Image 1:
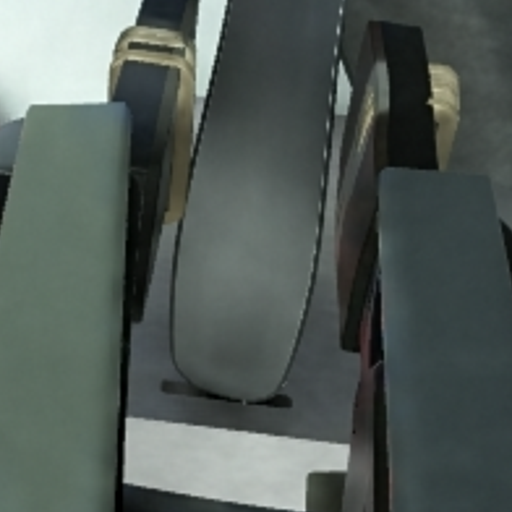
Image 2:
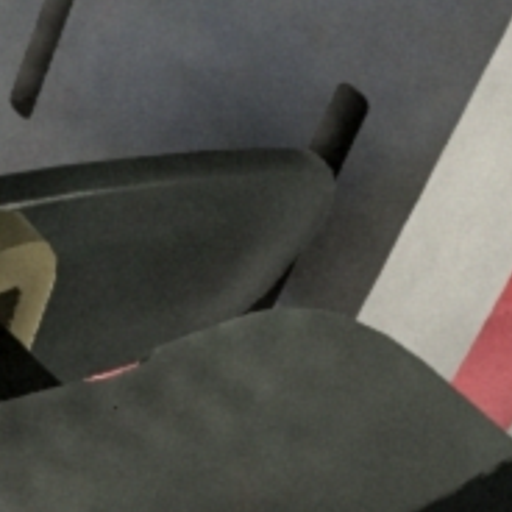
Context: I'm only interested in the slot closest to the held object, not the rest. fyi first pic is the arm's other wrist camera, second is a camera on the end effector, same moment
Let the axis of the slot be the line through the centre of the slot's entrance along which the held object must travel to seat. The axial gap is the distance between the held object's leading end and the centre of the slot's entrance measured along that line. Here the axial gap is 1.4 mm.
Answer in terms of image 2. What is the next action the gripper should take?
Roll the held object 12° anticlockwise, as seen from its tail end. Shift the held object 2 mm toward the top of the picture and 1 mm away from the viewer. Then slide it straight in.

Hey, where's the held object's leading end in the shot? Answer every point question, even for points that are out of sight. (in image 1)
(222, 393)

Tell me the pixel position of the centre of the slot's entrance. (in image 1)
(225, 394)

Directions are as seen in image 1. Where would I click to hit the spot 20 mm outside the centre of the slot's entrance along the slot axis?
(243, 288)

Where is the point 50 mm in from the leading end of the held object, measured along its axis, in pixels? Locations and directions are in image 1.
(272, 106)

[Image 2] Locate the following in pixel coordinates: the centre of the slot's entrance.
(295, 218)

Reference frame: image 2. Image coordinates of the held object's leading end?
(293, 242)

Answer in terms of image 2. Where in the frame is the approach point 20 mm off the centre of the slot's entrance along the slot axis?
(63, 257)

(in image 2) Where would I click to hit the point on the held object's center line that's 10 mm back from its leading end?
(185, 263)

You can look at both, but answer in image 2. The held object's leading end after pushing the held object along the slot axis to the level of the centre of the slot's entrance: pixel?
(307, 239)

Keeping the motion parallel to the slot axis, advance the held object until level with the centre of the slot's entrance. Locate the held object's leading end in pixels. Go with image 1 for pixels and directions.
(221, 400)

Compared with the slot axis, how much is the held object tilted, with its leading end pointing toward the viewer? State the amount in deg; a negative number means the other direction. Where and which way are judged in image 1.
-1
